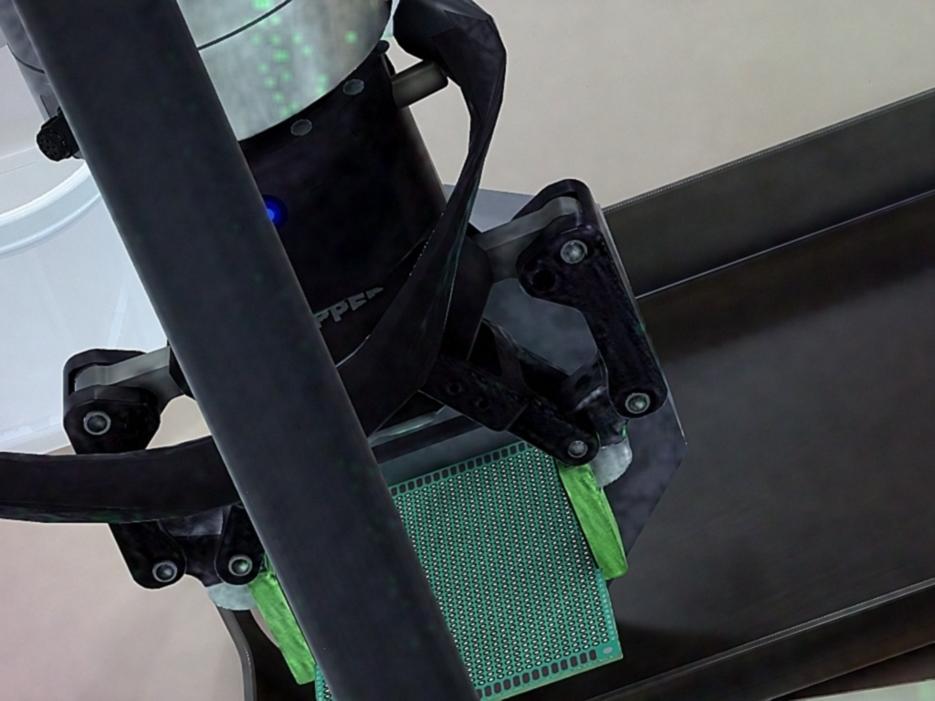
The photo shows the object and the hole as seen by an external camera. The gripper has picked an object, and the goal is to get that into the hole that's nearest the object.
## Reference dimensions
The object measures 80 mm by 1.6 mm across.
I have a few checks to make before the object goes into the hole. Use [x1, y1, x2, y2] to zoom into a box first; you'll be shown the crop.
[150, 171, 680, 701]
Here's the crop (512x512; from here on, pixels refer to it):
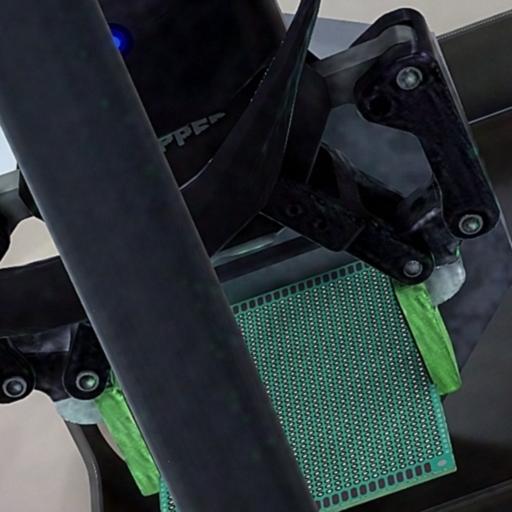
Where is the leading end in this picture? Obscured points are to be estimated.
x=276, y=291
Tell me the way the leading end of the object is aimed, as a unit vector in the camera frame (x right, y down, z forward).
[-0.08, -0.46, 0.89]
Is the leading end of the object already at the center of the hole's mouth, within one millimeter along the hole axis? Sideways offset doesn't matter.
yes
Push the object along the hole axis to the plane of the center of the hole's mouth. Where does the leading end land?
x=276, y=291
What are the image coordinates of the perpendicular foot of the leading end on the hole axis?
x=300, y=246
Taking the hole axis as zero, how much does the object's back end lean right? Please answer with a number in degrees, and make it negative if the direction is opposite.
-1
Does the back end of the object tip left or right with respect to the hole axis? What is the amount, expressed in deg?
left, 1°
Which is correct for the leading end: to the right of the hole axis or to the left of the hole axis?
left
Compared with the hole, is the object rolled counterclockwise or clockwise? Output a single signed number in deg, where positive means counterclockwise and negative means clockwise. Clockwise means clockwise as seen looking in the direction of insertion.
0
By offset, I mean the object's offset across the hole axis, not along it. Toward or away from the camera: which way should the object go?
Toward the camera
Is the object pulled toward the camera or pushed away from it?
pushed
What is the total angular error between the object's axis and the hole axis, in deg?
1°
